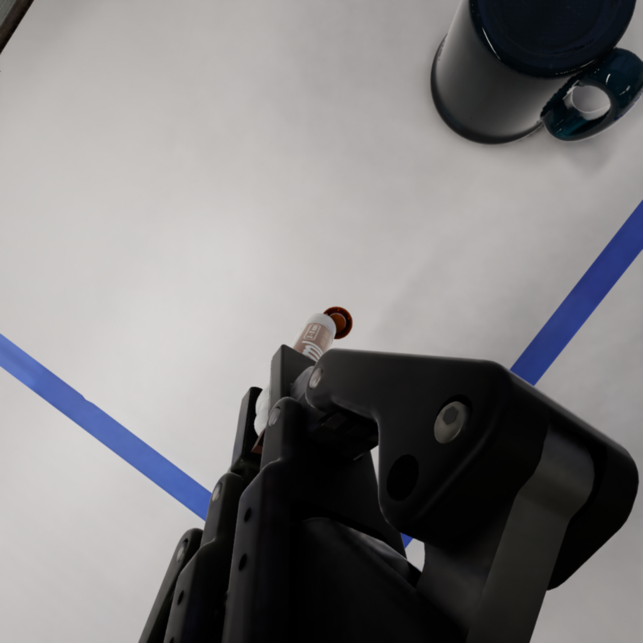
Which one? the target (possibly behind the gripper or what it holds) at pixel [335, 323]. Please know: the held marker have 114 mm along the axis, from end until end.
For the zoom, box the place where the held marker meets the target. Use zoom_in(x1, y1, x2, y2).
zoom_in(270, 260, 370, 360)
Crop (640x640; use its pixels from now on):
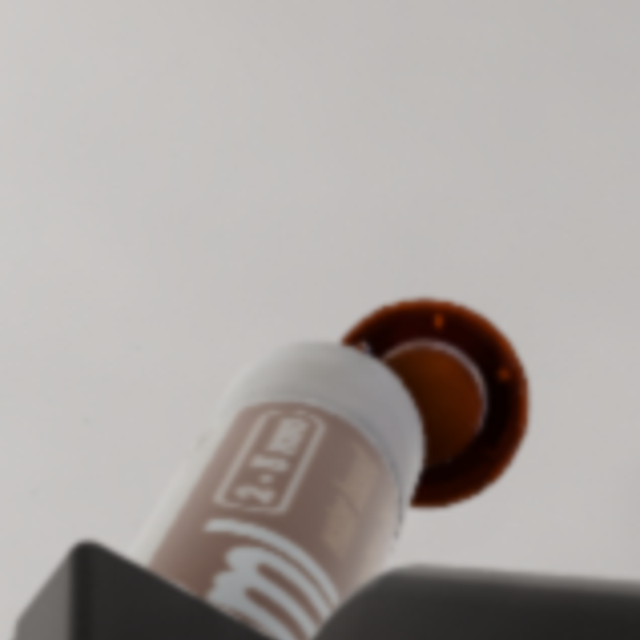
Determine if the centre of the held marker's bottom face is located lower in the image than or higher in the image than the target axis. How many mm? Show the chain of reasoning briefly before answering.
Leading end at (319, 440), target at (422, 407)
Gap along the axis ≈ 3.7 mm
Pushed straight on, it lands at (322, 437)
Its miss has a component of 31.1 px down in the image
Scale that way ≈ 11.83 px/mm
Offset = 31.1 / 11.83 = 2.6 mm
Answer: Lower, 2.6 mm
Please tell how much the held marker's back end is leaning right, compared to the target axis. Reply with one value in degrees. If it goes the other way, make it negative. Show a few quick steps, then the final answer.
Leading end at (319, 440)
30 mm back along its center line: (260, 565)
If it were straight, that would be at (296, 465)
The difference has a component of 37.0 px left
At about 13.79 px/mm, that's 37.0 / 13.79 = 2.7 mm
Its back end leans asin(2.7 / 30) = 5° that way, so its leading end points right
Answer: -5
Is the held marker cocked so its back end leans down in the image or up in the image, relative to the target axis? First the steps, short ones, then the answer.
Leading end at (319, 440)
30 mm back along its center line: (260, 565)
If it were straight, that would be at (296, 465)
The difference has a component of 100.5 px down in the image
At about 13.78 px/mm, that's 100.5 / 13.78 = 7.3 mm
Its back end leans asin(7.3 / 30) = 14° that way, so its leading end points up in the image
Answer: Down
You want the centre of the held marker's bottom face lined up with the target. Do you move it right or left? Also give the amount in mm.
Right, 8.5 mm
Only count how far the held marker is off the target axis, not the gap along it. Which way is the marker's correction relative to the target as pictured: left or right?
Right
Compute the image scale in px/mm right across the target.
11.9
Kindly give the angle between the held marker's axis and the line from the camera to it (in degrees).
19°
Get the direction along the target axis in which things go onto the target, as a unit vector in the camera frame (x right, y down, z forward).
[0.05, -0.04, 1.00]
